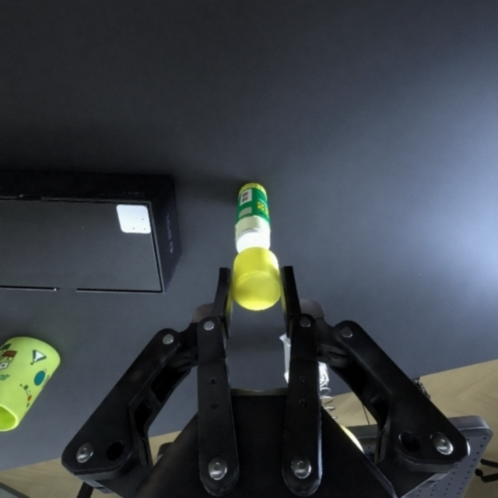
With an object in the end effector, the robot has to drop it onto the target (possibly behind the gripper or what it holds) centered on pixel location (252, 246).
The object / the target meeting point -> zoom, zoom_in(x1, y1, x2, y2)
zoom_in(200, 200, 310, 310)
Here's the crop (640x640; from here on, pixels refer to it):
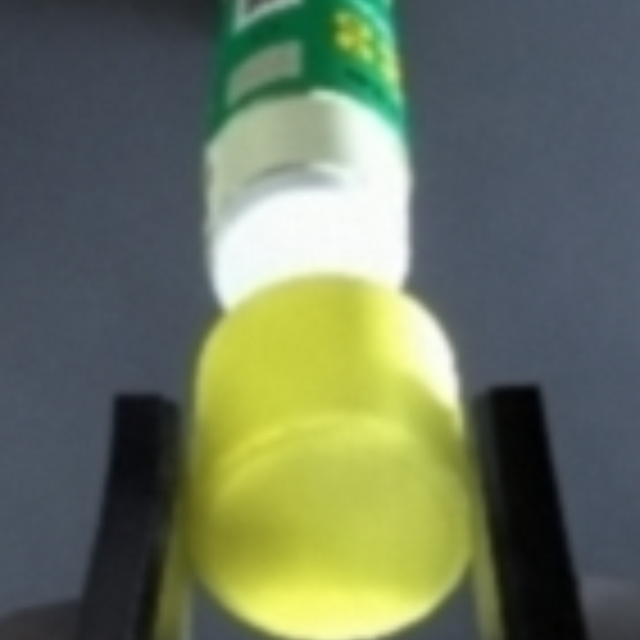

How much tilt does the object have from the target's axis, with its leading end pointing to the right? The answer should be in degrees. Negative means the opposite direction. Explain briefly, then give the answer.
Leading end at (325, 383)
20 mm back along its center line: (329, 486)
If it were straight, that would be at (327, 488)
The difference has a component of 1.6 px to the right
At about 9.18 px/mm, that's 1.6 / 9.18 = 0.2 mm
Its rear end leans asin(0.2 / 20) = 1° that way, so its leading end points to the left
Final answer: -1

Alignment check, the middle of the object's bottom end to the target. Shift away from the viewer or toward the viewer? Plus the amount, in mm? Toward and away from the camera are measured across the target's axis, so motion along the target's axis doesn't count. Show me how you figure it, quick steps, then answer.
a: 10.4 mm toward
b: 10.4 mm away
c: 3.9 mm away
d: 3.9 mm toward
Leading end at (325, 383), target at (306, 273)
Gap along the axis ≈ 19.3 mm
Pushed straight on, it lands at (324, 299)
Its miss has a component of 25.7 px away from the viewer
Scale that way ≈ 6.6 px/mm
Offset = 25.7 / 6.6 = 3.9 mm
Final answer: d

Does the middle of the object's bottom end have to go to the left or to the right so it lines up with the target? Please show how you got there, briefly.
Leading end at (325, 383), target at (306, 273)
Gap along the axis ≈ 19.3 mm
Pushed straight on, it lands at (324, 299)
Its miss has a component of 17.4 px to the right
Scale that way ≈ 7.71 px/mm
Offset = 17.4 / 7.71 = 2.3 mm
Final answer: Left

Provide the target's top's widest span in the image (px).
194 px

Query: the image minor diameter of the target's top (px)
166 px

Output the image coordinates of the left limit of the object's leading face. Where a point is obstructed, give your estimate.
(197, 385)

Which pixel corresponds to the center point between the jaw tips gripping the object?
(328, 461)

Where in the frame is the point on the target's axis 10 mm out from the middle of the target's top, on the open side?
(306, 314)

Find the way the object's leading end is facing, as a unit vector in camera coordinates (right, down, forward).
[0.00, -0.51, 0.86]

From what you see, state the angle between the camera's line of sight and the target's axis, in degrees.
31 degrees
